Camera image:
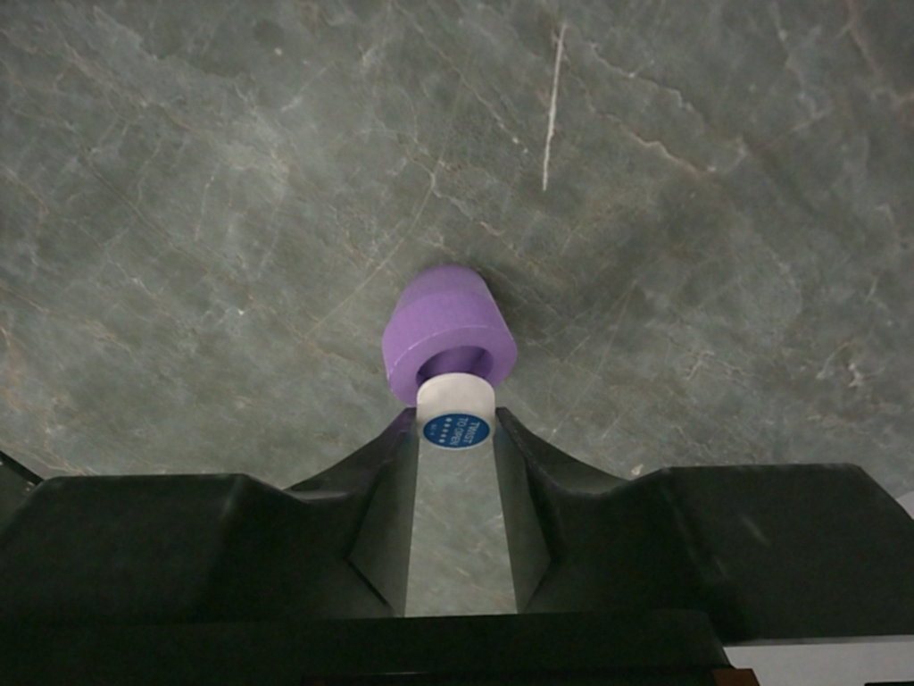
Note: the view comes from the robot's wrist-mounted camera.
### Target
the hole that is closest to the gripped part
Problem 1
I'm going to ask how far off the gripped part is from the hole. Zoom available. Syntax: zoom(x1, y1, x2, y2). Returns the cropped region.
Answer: zoom(350, 280, 530, 460)
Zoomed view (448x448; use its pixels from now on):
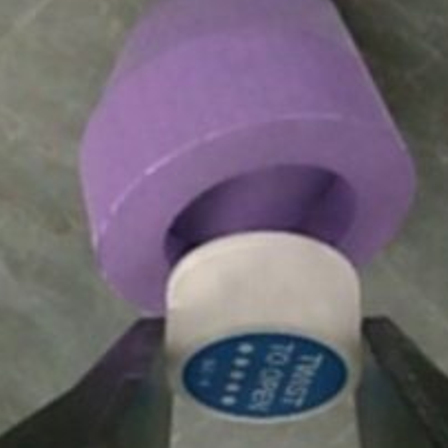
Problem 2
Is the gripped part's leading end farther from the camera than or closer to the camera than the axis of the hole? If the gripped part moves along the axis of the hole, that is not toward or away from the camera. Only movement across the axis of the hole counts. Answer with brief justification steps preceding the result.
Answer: Leading end at (263, 291), hole at (262, 230)
Gap along the axis ≈ 8.7 mm
Pushed straight in, it lands at (249, 248)
Its miss has a component of 13.0 px farther from the camera
Scale that way ≈ 3.31 px/mm
Offset = 13.0 / 3.31 = 3.9 mm
Answer: farther
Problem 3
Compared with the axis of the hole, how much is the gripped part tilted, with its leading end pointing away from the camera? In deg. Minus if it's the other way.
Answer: +7
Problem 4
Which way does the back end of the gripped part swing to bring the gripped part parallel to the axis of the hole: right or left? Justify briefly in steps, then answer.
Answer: Leading end at (263, 291)
10 mm back along its center line: (264, 345)
If it were straight, that would be at (280, 345)
The difference has a component of 15.2 px left
At about 6.5 px/mm, that's 15.2 / 6.5 = 2.3 mm
Its back end leans asin(2.3 / 10) = 13° that way, so its leading end points right
Answer: right
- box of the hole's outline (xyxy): [162, 163, 357, 288]
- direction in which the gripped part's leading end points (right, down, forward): [-0.02, -0.72, 0.69]
